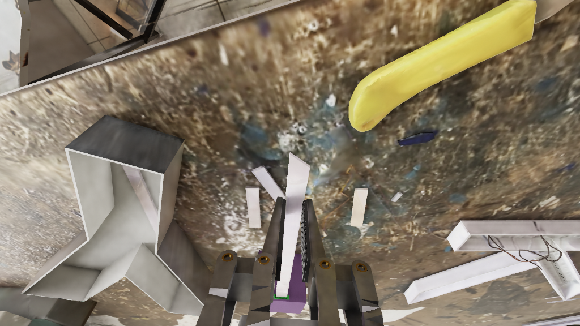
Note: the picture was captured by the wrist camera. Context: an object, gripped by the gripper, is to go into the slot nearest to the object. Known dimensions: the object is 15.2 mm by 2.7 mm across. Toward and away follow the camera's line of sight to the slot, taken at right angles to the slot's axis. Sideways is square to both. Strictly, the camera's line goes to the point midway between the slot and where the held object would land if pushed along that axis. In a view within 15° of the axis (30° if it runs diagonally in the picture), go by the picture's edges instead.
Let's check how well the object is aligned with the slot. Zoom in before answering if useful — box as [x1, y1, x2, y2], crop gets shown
[230, 226, 330, 326]
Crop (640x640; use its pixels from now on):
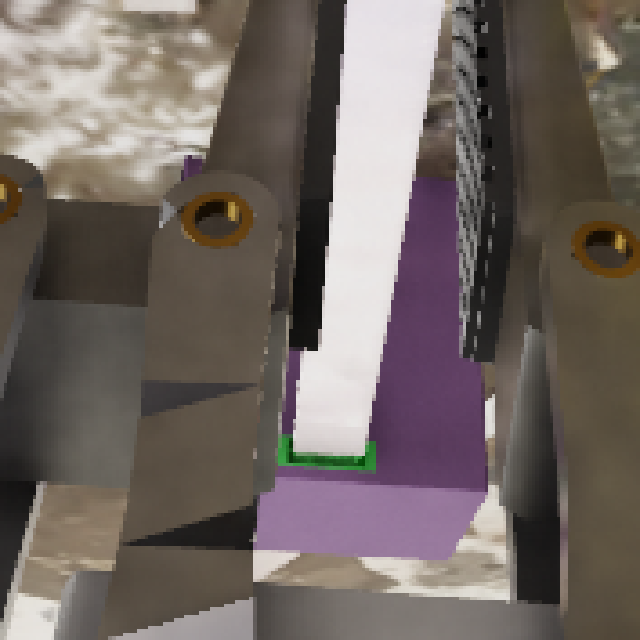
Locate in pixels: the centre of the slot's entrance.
(327, 453)
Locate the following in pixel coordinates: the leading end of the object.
(328, 447)
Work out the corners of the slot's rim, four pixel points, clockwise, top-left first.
(288, 438), (366, 444), (366, 468), (287, 462)
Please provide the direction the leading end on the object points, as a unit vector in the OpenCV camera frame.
[-0.08, 0.76, 0.65]
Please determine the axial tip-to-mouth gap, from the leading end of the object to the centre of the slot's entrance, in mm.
2
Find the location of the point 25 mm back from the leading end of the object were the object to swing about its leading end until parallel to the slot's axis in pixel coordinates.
(347, 398)
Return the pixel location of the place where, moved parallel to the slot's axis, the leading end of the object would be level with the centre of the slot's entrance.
(327, 450)
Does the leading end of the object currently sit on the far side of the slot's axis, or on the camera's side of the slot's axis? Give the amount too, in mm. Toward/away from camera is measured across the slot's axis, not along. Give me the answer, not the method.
0 mm
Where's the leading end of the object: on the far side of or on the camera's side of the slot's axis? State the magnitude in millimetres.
0 mm
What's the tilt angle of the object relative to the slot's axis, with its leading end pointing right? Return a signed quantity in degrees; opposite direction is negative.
5
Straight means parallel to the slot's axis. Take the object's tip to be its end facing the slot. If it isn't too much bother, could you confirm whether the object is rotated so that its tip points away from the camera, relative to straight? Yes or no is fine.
Yes
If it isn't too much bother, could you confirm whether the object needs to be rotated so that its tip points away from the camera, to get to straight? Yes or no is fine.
No
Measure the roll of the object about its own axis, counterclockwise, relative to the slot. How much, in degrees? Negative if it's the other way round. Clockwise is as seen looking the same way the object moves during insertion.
-1
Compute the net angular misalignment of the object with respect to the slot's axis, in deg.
6
